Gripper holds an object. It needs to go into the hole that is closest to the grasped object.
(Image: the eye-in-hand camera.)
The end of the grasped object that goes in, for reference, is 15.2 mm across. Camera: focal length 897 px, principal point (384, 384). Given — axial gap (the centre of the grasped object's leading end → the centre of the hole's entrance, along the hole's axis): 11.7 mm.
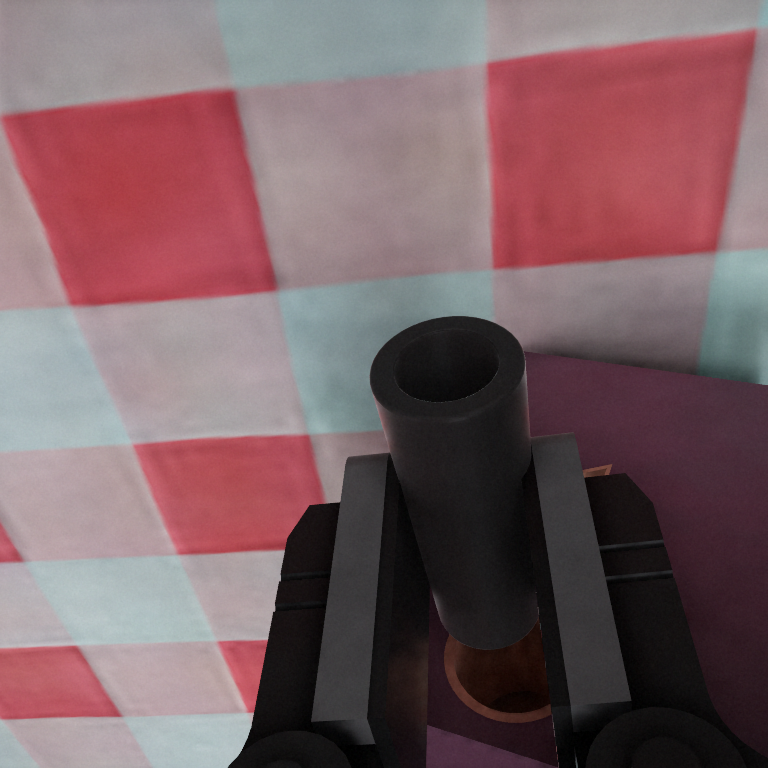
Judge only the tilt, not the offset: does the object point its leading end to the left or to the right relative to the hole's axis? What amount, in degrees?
right, 1 degree
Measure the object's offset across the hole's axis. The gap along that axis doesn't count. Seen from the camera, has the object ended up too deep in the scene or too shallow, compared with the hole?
Too deep
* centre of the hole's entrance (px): (514, 655)
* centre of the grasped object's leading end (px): (489, 606)
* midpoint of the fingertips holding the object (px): (471, 540)
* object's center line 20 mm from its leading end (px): (473, 514)
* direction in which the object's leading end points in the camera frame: [0.18, 0.73, 0.66]
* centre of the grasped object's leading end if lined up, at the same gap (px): (508, 609)
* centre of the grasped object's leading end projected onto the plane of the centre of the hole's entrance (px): (496, 653)
